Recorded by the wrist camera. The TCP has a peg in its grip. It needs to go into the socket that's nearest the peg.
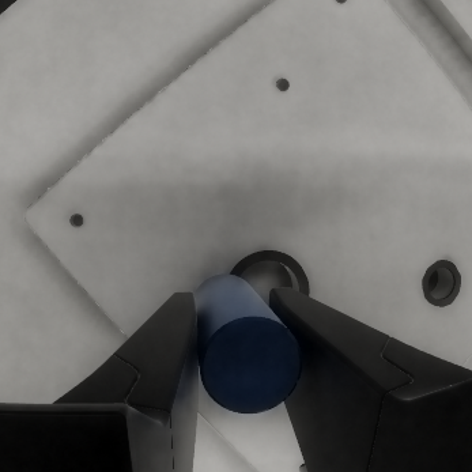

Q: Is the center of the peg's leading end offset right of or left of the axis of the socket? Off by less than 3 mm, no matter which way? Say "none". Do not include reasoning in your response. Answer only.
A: Left
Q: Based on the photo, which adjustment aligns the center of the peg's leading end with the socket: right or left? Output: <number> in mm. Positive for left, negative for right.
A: -11.0
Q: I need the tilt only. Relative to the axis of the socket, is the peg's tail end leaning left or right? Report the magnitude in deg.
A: Left, 1°
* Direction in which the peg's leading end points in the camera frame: [-0.03, -0.03, 1.00]
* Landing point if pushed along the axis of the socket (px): (223, 304)
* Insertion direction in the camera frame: [-0.05, -0.03, 1.00]
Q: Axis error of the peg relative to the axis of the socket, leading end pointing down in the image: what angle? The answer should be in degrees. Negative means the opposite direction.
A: 0
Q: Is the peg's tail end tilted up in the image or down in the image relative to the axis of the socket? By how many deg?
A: 0°
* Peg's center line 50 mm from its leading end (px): (255, 367)
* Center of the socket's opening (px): (267, 293)
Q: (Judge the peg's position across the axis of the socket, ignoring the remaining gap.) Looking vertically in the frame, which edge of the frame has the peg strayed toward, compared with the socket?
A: The bottom edge
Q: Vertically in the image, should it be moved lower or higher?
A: Higher
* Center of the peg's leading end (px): (224, 305)
